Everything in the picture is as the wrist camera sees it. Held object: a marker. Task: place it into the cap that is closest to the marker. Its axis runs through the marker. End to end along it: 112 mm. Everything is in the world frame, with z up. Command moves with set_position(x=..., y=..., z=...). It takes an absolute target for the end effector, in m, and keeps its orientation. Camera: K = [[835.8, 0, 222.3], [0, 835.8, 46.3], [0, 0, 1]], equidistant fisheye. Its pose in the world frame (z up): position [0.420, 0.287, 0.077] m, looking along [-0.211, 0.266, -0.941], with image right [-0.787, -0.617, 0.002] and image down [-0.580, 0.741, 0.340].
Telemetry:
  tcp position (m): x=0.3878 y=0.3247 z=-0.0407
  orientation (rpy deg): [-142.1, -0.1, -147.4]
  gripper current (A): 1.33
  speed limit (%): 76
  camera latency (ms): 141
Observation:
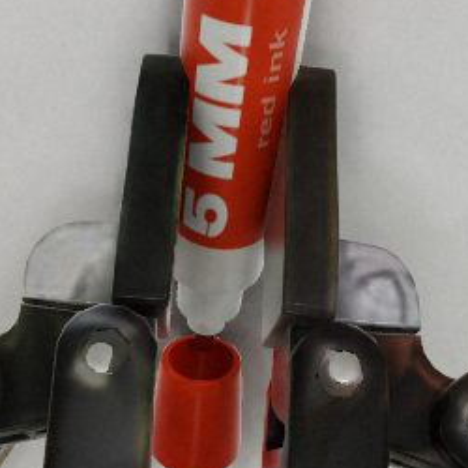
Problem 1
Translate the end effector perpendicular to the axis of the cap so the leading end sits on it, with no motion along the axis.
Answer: set_position(x=0.3880, y=0.3248, z=-0.0390)

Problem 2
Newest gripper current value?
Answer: 1.33 A
